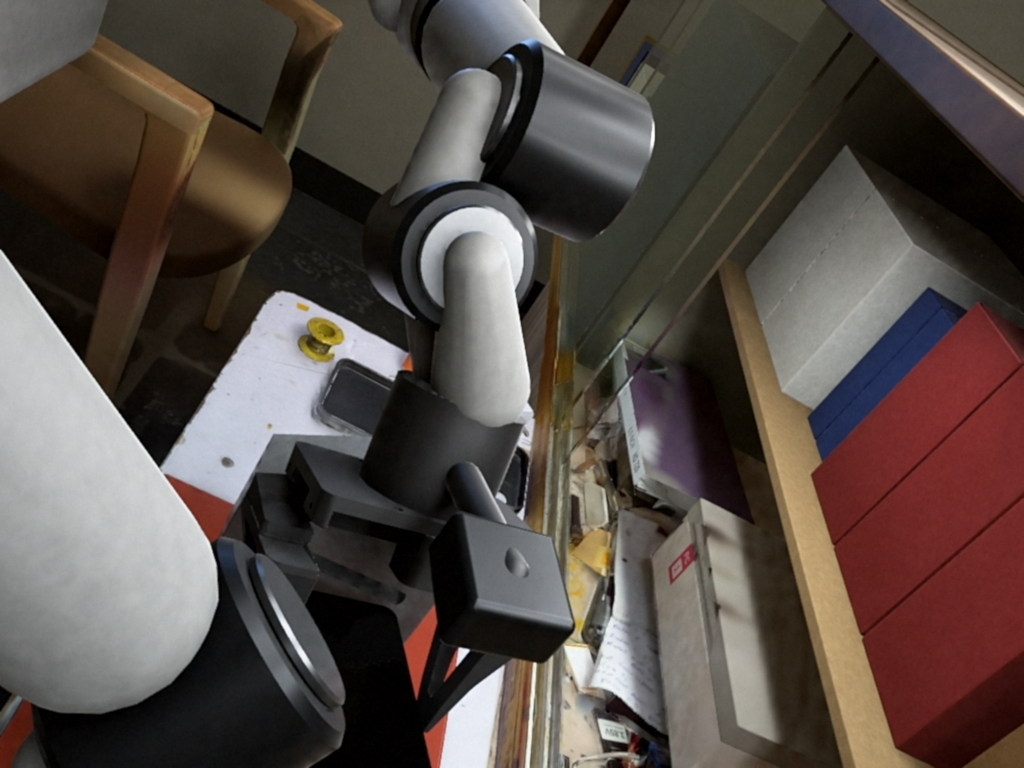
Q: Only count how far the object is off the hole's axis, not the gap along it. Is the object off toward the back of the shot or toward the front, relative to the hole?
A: Toward the back
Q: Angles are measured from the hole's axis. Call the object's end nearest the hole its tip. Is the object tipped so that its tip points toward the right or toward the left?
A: Its tip points toward the left.
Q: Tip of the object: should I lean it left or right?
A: Right.
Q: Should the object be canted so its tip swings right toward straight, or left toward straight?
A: Right
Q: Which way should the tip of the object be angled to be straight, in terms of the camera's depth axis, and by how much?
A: Toward the camera, 6°
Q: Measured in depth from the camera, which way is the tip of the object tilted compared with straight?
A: Away from the camera
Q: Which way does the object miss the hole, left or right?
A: left
